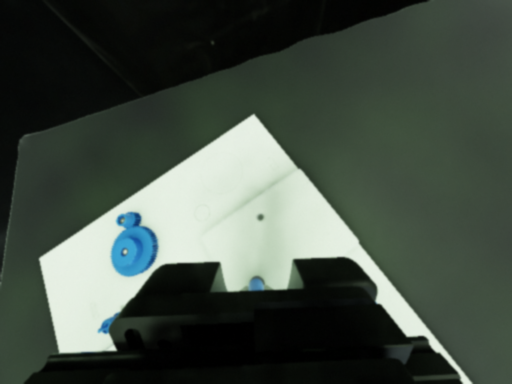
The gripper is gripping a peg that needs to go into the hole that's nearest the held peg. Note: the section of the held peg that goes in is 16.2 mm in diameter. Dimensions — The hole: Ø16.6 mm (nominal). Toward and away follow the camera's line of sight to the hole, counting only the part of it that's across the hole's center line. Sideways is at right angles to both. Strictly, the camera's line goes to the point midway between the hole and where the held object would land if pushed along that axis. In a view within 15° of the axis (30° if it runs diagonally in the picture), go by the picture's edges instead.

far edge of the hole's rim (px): (254, 292)
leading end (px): (256, 286)
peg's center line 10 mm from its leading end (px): (256, 289)
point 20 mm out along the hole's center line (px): (254, 291)
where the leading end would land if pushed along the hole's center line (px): (256, 284)
